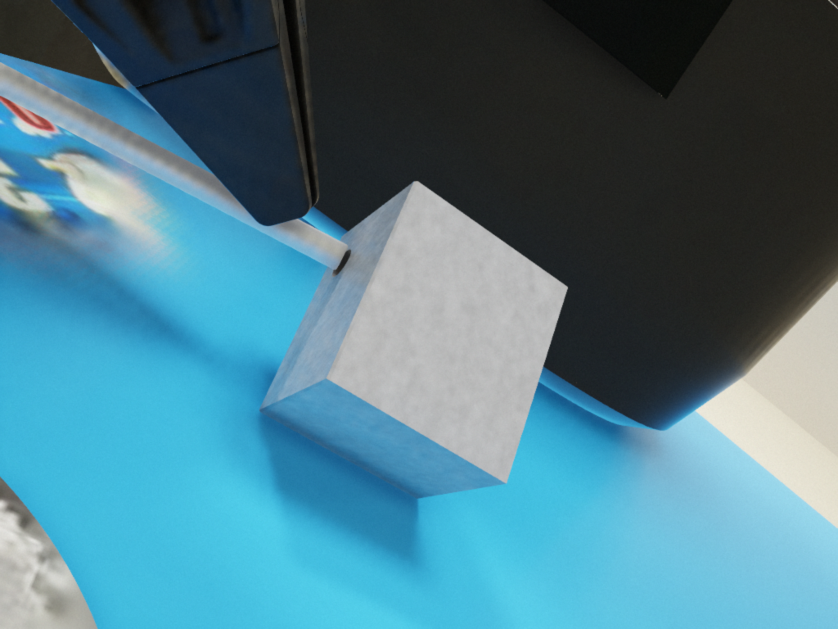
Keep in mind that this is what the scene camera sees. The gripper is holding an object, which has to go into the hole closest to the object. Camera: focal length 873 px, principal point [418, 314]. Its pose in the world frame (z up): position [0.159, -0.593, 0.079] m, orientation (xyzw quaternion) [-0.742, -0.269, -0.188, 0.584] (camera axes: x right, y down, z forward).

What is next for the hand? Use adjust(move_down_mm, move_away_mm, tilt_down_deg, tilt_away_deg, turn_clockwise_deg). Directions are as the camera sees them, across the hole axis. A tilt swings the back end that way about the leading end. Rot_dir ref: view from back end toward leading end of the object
adjust(1.0, 1.5, -5, -13, 0)
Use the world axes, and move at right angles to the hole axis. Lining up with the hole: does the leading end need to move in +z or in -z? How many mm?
-z, 1.3 mm
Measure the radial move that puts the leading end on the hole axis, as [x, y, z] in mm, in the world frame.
[-0.5, 1.1, -1.3]
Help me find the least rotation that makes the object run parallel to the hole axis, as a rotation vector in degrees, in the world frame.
[-3, 8, 11]
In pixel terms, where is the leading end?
[342, 258]
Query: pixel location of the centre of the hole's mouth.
[341, 263]
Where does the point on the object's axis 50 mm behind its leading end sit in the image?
[127, 144]
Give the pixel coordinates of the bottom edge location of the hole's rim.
[332, 277]
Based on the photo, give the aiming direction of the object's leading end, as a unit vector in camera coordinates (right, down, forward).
[0.88, 0.46, 0.11]
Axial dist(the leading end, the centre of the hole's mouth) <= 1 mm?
Yes
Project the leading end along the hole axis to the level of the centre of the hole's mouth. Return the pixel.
[345, 260]
